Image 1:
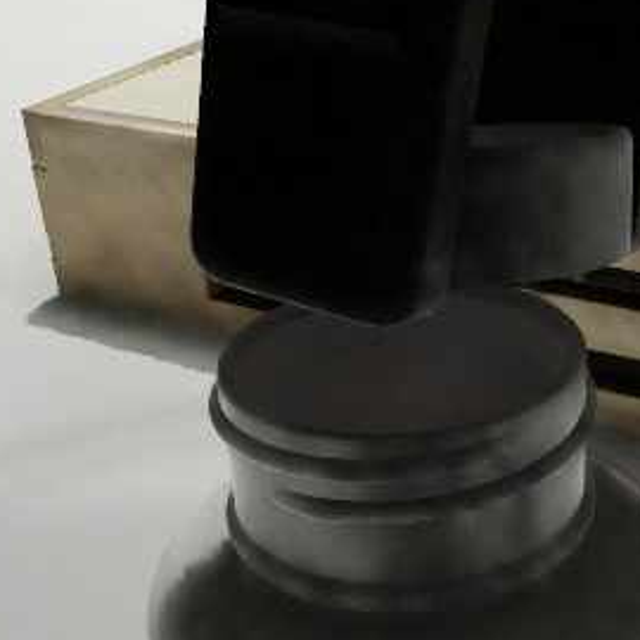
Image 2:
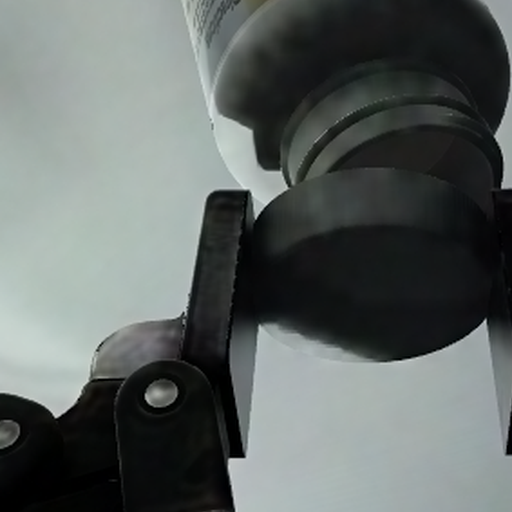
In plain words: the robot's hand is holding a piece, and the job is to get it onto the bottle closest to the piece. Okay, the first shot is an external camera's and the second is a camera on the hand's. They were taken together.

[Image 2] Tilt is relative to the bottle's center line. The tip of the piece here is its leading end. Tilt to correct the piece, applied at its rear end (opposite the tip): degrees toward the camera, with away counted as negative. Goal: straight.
3.0°

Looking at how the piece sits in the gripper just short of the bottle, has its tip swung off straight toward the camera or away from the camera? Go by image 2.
Its tip has swung 3.0° toward the camera.

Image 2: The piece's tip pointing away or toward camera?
toward

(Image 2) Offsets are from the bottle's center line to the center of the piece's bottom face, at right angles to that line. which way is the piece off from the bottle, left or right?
left

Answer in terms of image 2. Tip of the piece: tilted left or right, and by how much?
Right by 14.2°
